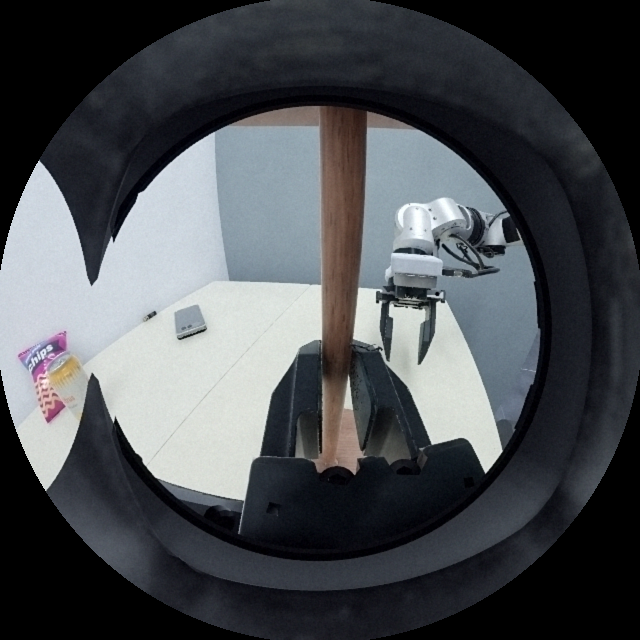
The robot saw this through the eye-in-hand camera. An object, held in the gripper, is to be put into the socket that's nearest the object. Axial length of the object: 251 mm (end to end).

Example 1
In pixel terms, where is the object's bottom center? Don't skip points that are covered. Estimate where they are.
x=329, y=458
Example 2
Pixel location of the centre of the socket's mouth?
x=331, y=462
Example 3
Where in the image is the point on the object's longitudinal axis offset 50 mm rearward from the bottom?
x=330, y=441
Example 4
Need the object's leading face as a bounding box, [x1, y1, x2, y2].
[322, 452, 335, 464]
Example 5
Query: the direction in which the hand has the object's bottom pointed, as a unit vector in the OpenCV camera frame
[0.01, 0.78, 0.62]
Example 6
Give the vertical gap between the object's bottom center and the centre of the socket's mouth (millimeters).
4.0 mm
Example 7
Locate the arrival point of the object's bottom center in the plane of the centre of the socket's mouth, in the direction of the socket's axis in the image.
x=329, y=460
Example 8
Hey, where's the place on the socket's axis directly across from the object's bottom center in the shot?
x=331, y=460
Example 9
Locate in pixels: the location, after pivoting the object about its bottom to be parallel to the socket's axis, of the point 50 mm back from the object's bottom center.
x=328, y=431
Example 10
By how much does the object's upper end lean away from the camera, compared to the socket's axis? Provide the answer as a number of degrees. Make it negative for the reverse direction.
-11
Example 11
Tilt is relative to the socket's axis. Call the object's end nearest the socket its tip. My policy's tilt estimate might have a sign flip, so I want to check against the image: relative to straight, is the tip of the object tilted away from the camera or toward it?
The tip is tilted away from the camera.
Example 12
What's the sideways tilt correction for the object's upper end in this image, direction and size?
Left, 2°
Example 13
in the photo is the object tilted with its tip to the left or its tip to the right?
left
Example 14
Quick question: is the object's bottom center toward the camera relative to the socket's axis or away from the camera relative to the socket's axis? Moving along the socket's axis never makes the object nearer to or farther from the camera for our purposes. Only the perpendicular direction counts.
away
